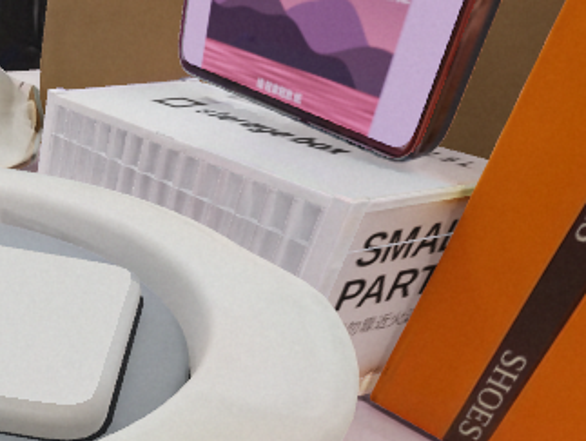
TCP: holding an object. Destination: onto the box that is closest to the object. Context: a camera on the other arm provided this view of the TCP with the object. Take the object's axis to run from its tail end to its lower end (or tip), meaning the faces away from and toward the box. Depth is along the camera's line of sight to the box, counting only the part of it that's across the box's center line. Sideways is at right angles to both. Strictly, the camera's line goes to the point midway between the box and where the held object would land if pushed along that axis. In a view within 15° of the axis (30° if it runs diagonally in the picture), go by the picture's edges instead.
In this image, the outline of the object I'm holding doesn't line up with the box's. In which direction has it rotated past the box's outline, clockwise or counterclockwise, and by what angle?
Clockwise, 4.8°.

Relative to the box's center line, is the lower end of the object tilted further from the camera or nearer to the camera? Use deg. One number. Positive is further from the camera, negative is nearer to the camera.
9.4

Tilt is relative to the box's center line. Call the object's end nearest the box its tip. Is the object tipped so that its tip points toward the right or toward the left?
Its tip points toward the right.

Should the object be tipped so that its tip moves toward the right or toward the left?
Its tip should move toward the left.

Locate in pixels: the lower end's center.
(282, 110)

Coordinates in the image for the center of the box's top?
(251, 125)

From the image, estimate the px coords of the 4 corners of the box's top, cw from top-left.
(47, 91), (190, 78), (542, 173), (353, 203)

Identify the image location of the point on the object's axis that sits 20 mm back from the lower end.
(294, 61)

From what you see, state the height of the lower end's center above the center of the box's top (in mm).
6.6

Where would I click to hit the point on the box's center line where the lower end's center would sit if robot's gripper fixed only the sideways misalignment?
(255, 109)

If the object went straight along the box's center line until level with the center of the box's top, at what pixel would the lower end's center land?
(277, 126)
